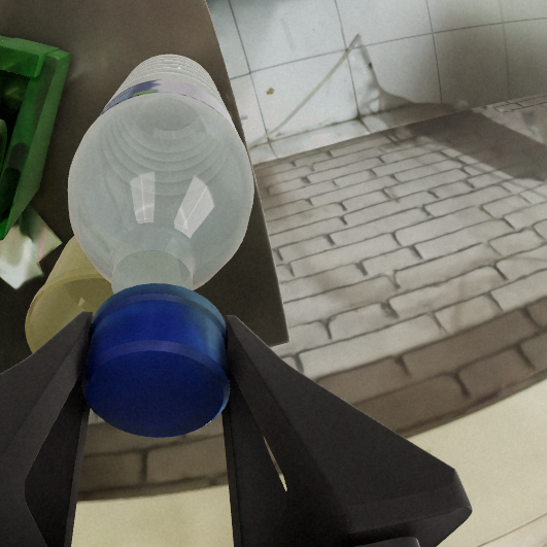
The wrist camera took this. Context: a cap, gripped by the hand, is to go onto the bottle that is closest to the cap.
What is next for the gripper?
Shift the cap 3.0 mm left and 4.3 mm farther from the camera. Then push it straight on.
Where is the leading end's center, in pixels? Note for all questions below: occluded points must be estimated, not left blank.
[158, 339]
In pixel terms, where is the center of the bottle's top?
[151, 285]
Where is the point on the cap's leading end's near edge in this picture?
[163, 283]
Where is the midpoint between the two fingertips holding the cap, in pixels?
[158, 332]
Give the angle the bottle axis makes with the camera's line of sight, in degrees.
36°
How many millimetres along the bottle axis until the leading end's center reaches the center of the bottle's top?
29.8 mm
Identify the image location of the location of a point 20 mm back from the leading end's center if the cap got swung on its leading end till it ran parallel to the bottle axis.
[155, 399]
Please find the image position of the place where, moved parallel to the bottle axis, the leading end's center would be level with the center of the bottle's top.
[162, 274]
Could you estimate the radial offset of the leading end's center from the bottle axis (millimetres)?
5.2 mm
